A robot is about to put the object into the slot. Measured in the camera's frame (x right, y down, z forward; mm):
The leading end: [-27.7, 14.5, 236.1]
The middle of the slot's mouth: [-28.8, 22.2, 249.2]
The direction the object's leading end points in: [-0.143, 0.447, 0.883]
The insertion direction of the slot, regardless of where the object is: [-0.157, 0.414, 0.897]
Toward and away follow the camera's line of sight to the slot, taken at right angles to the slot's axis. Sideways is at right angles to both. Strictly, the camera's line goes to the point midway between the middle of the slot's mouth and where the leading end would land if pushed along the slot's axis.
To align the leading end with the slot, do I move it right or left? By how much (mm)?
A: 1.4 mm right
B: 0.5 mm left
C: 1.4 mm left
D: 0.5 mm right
A
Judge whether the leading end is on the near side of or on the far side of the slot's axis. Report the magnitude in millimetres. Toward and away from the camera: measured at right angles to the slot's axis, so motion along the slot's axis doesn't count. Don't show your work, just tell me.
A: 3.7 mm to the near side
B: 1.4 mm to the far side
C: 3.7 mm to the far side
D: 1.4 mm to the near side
B
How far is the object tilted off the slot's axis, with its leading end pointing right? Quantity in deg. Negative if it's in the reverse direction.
1
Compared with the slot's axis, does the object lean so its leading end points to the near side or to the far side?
Near side
